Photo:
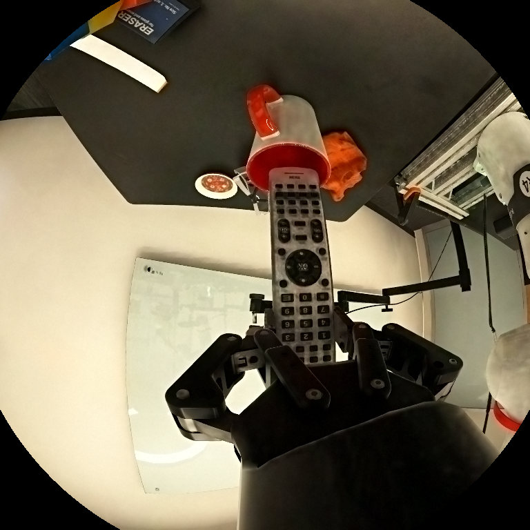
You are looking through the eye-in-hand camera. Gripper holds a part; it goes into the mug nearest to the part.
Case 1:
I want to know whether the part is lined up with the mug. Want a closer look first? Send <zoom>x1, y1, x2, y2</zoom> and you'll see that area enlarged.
<zoom>160, 30, 430, 300</zoom>
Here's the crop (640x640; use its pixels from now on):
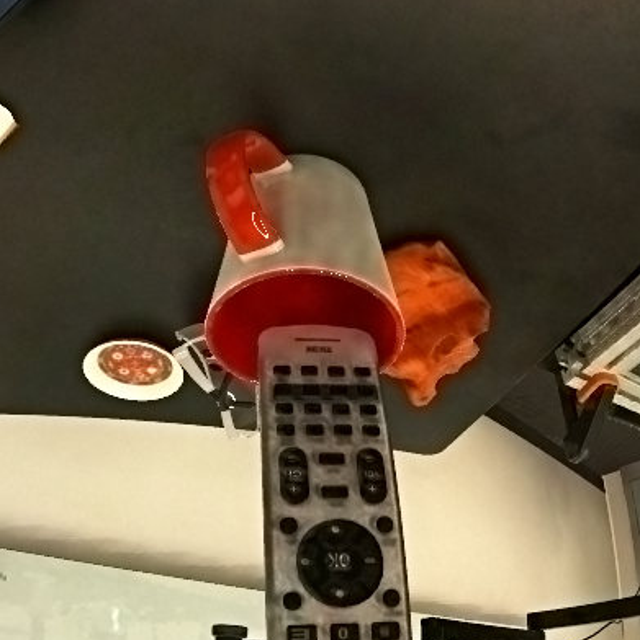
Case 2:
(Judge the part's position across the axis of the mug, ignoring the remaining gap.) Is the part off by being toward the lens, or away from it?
Toward the lens, 12 mm.
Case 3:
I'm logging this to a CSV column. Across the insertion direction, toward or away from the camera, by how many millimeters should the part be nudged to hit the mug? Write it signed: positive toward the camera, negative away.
-12
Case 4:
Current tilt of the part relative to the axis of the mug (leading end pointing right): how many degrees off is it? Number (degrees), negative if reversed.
-4
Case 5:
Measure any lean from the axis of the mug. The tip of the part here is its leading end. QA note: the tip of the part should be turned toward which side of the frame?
Right
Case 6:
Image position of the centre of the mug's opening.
x=304, y=341
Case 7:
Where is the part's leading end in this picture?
x=313, y=333
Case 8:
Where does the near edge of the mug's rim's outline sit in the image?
x=303, y=274
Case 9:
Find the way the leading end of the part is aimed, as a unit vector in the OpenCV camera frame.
[-0.02, -0.97, 0.25]
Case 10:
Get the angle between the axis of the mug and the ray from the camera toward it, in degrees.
51
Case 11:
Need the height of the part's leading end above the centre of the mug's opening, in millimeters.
6
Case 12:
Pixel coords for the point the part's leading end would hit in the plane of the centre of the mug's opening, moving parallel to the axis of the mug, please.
x=312, y=323
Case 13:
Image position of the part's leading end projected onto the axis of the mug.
x=304, y=350
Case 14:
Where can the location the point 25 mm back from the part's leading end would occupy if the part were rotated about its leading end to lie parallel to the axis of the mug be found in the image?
x=313, y=380
